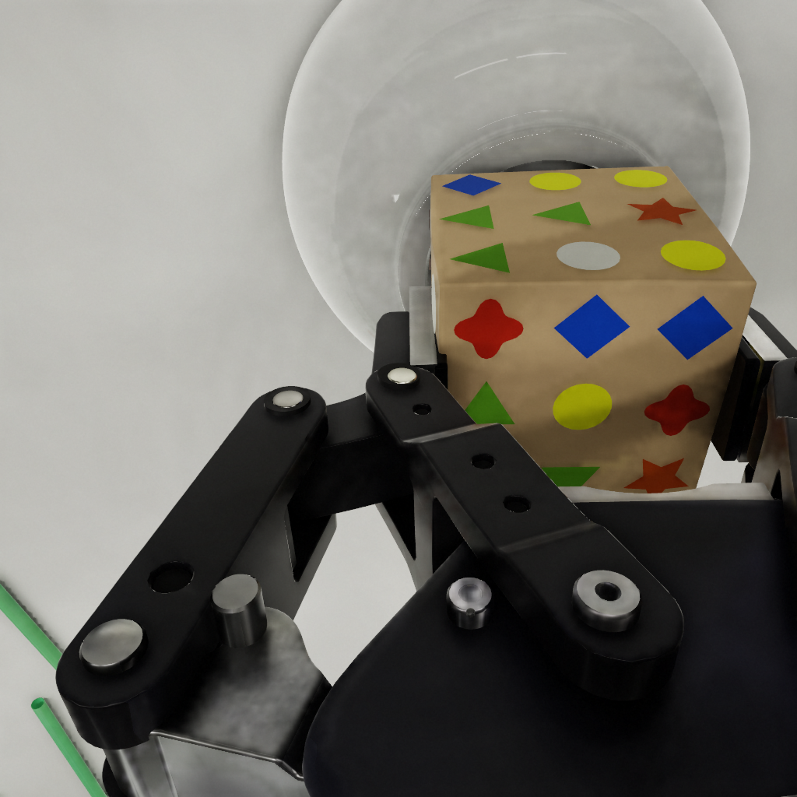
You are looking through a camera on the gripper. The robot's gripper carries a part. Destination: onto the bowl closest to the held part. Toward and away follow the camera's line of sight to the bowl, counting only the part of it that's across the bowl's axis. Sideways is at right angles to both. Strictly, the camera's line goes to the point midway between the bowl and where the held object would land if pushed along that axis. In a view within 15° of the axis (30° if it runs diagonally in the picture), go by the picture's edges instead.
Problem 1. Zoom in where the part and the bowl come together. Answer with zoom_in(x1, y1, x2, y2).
zoom_in(240, 0, 720, 480)
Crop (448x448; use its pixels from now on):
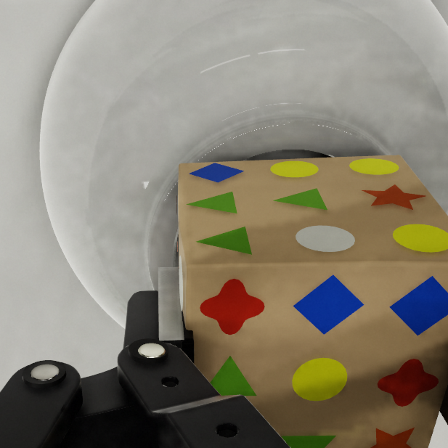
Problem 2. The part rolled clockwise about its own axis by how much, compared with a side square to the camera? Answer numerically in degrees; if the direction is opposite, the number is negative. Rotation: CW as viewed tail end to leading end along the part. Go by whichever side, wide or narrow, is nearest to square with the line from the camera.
19
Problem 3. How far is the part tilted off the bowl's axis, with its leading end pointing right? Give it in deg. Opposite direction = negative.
1
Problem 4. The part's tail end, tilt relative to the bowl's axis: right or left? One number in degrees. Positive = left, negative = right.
1
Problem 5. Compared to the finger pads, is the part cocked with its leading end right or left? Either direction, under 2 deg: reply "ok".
ok
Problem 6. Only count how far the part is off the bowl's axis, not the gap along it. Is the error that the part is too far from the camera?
No
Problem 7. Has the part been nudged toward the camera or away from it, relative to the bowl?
Toward it
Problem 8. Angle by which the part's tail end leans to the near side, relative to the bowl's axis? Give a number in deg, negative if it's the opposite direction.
1
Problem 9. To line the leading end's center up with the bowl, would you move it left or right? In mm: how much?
right, 0.2 mm
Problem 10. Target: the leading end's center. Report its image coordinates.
[279, 256]
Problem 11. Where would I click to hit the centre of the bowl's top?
[280, 256]
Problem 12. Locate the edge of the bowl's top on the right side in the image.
[414, 207]
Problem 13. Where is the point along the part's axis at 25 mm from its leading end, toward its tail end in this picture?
[294, 304]
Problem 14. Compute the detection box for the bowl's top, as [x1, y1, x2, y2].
[148, 124, 416, 361]
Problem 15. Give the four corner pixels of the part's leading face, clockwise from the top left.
[177, 160], [399, 152], [366, 337], [180, 342]
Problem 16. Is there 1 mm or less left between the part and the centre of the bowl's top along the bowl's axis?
no
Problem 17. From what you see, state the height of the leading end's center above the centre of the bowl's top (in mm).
7.1 mm
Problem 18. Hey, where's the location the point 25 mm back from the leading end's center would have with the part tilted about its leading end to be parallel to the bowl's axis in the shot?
[296, 305]
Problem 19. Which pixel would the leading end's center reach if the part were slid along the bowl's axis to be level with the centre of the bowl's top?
[275, 244]
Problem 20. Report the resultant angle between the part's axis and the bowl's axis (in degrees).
1 deg
